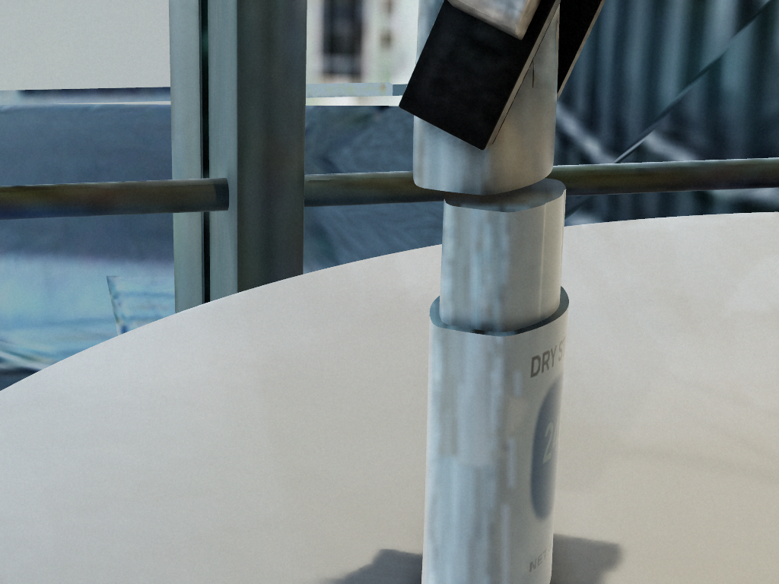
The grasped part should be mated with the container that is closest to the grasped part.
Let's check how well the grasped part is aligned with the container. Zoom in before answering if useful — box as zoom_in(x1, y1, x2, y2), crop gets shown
zoom_in(390, 70, 650, 330)
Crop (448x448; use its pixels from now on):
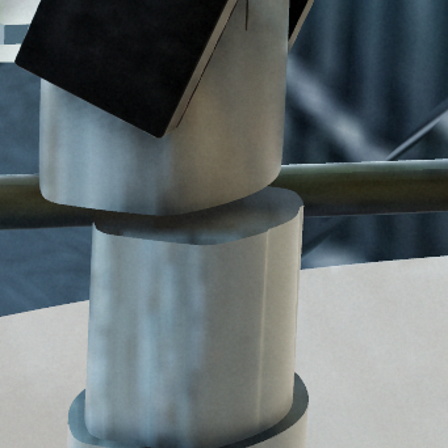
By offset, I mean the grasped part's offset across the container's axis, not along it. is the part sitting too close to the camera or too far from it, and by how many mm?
too far from the camera, 9.6 mm
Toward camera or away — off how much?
9.6 mm away from the camera.
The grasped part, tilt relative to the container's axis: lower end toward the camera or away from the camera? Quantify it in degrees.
away, 1°
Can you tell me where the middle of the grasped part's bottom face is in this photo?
(162, 173)
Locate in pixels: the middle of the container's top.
(200, 207)
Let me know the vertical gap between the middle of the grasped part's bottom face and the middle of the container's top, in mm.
2.3 mm
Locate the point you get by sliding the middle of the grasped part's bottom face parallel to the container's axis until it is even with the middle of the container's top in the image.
(161, 189)
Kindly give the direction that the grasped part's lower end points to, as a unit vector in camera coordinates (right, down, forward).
[-0.02, 0.95, 0.32]
